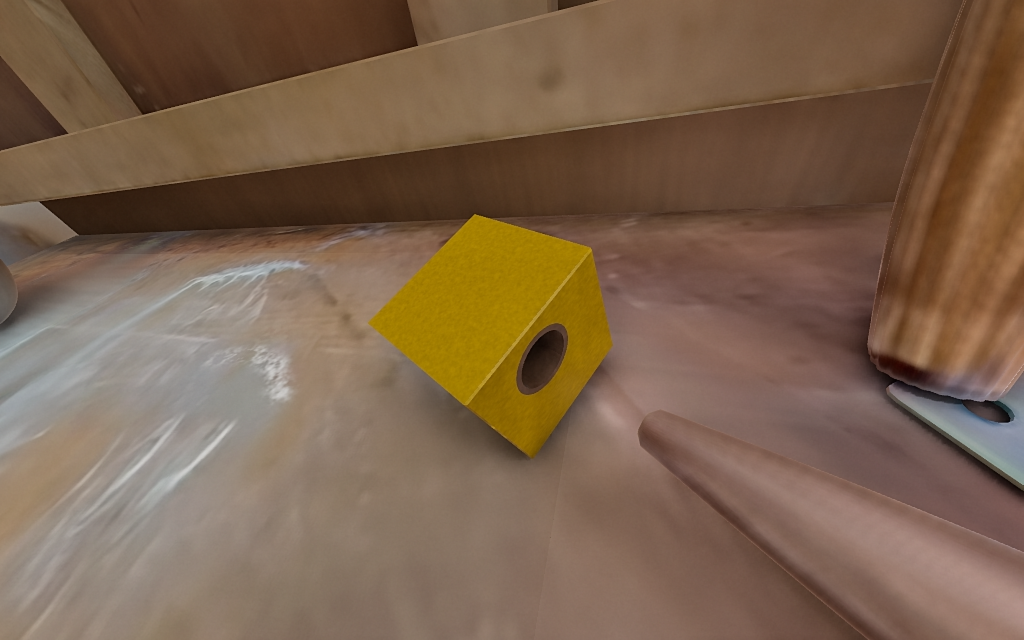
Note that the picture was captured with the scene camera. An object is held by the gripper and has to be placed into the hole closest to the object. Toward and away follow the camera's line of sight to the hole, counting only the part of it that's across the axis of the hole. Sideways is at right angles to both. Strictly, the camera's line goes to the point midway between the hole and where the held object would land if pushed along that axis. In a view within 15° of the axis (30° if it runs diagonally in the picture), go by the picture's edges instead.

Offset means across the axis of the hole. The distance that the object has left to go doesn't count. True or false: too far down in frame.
True
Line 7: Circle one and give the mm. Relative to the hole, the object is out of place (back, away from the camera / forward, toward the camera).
Back, away from the camera, 1.4 mm
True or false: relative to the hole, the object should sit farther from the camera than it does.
False
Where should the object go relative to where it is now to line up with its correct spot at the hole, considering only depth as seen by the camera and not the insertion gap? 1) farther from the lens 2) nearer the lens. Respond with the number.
2
